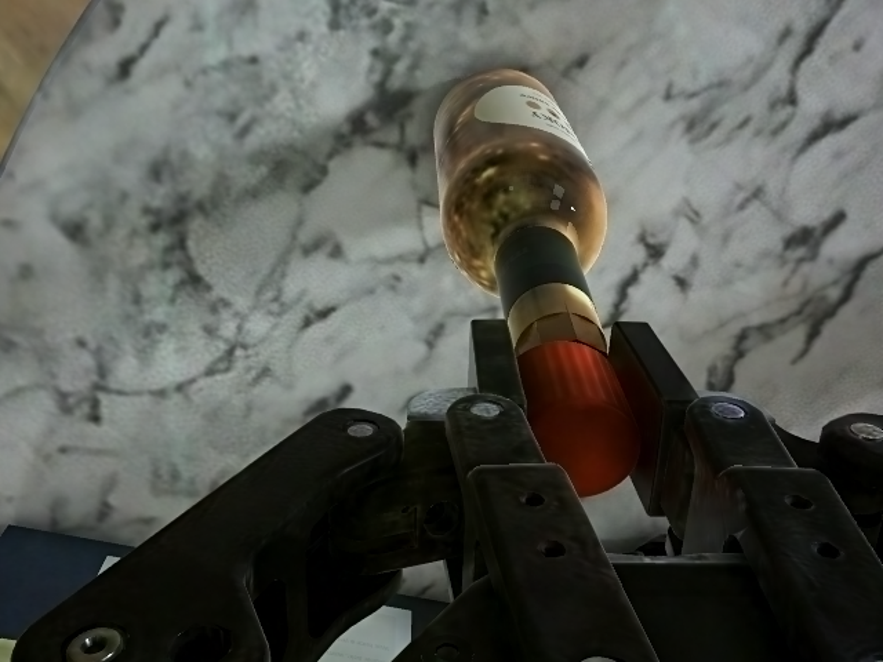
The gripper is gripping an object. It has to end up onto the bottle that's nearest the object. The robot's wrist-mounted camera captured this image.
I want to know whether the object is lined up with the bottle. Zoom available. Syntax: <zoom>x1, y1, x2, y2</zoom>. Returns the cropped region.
<zoom>420, 210, 670, 460</zoom>
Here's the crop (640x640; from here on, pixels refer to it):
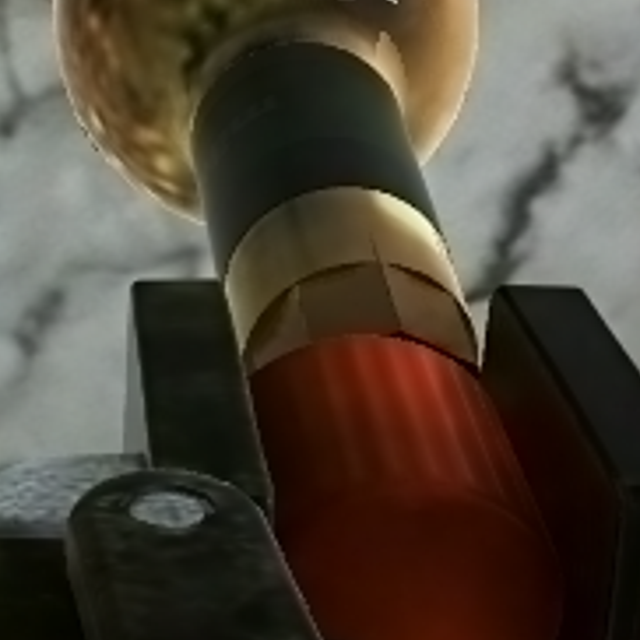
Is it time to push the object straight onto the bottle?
No. Tilt the object's tail end 3 degrees toward the camera, pivoting on its leading end. Shift the object 2.5 mm right and 4.6 mm away from the camera. Then slide it straight on.
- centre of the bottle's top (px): (380, 431)
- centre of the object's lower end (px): (354, 458)
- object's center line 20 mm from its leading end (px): (401, 628)
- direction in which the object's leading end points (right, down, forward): [-0.04, -0.53, 0.85]
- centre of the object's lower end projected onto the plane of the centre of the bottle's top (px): (337, 393)
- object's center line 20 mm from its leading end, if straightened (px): (395, 619)
